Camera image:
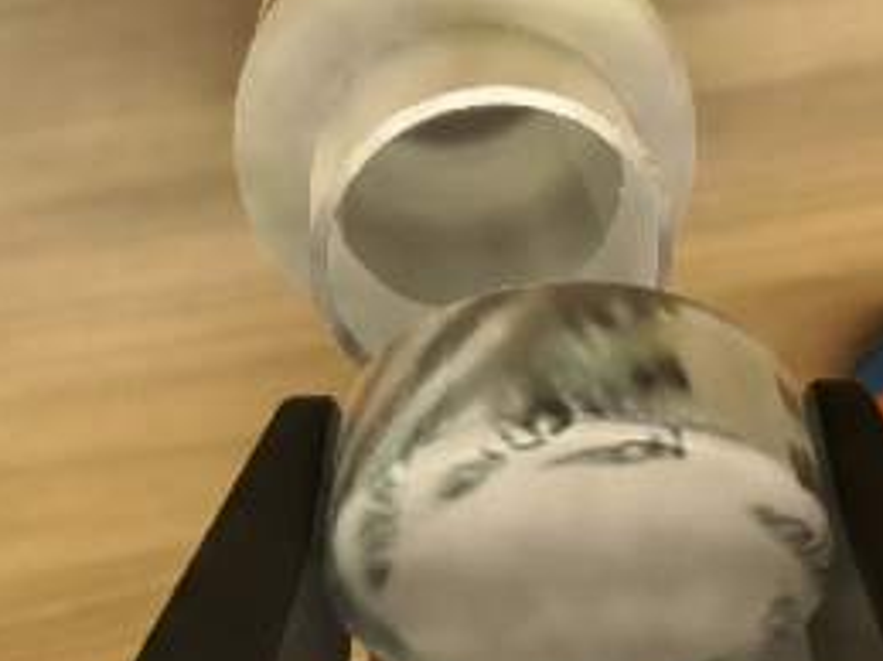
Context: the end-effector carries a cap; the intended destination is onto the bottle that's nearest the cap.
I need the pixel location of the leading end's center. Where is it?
(571, 436)
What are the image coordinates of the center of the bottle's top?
(497, 264)
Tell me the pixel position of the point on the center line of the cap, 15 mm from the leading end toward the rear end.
(577, 583)
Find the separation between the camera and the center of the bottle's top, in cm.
9.0 cm
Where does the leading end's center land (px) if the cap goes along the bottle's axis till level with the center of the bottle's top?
(559, 388)
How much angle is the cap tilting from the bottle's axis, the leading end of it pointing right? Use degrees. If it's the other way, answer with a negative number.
9
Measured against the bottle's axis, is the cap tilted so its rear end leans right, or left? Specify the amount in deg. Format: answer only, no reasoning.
left, 9 degrees
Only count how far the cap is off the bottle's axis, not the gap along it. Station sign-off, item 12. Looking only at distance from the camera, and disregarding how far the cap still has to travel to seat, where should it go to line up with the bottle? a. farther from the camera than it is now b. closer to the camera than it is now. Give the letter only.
b
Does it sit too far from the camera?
Yes.
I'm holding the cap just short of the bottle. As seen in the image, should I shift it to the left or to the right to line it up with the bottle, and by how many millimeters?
To the left, 3 mm
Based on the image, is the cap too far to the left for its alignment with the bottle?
No
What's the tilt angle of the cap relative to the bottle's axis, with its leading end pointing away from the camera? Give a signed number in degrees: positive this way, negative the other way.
-9
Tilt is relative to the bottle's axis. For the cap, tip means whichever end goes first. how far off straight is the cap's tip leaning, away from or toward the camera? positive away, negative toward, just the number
-9°
